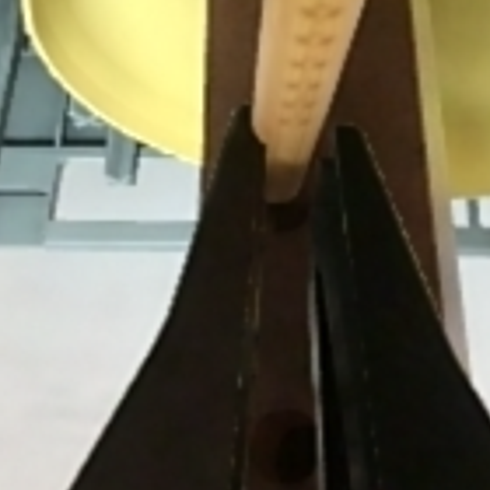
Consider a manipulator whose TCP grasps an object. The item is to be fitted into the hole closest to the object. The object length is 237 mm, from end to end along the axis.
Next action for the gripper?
Tilt the object's tail end 18 degrees left and 9 degrees up in the image, pivoting on its leading end. Move the object 4 mm left and 3 mm up in the image. Then slide it straight in.
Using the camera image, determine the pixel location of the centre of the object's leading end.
[273, 178]
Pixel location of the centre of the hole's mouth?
[281, 203]
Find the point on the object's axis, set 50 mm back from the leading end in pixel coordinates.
[301, 50]
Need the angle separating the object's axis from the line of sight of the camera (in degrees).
13 degrees
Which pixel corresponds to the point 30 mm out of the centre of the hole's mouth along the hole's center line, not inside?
[219, 120]
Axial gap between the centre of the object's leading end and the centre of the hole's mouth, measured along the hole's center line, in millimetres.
18 mm
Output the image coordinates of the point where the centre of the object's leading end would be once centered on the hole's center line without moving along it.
[247, 158]
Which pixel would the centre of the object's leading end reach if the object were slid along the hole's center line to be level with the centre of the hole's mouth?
[305, 222]
